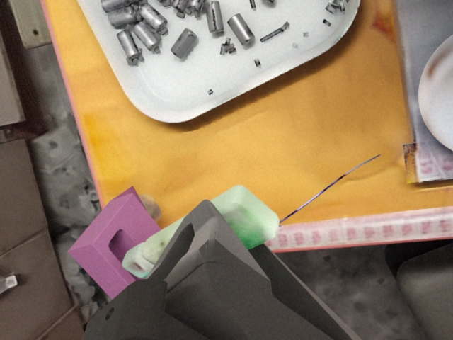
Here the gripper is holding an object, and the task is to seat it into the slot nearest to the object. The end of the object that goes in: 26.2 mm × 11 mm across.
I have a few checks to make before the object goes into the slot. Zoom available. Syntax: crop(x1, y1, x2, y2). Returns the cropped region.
crop(90, 90, 340, 340)
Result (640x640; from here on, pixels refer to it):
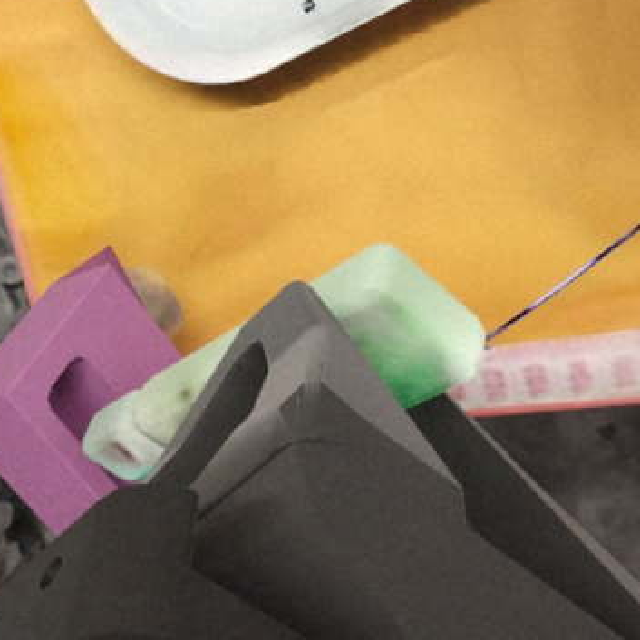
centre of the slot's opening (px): (105, 426)
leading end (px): (131, 464)
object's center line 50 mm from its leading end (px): (294, 378)
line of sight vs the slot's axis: 43°
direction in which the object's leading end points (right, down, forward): [-0.69, 0.44, 0.58]
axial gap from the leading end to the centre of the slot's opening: 6.7 mm
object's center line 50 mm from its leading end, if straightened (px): (326, 421)
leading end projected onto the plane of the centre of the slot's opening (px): (109, 469)
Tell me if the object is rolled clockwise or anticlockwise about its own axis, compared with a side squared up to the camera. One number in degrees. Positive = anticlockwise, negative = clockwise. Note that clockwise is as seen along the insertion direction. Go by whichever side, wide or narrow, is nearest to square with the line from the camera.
35
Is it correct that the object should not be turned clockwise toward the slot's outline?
No
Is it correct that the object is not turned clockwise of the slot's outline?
Yes
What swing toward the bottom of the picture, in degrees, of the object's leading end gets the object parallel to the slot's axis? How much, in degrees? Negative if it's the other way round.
-10
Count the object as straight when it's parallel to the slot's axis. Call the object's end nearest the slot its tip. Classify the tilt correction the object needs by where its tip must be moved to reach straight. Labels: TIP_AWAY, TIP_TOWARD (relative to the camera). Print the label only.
TIP_TOWARD
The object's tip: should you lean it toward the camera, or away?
toward
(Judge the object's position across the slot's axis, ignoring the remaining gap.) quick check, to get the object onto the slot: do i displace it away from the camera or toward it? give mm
away from the camera, 1.3 mm
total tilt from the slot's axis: 12°
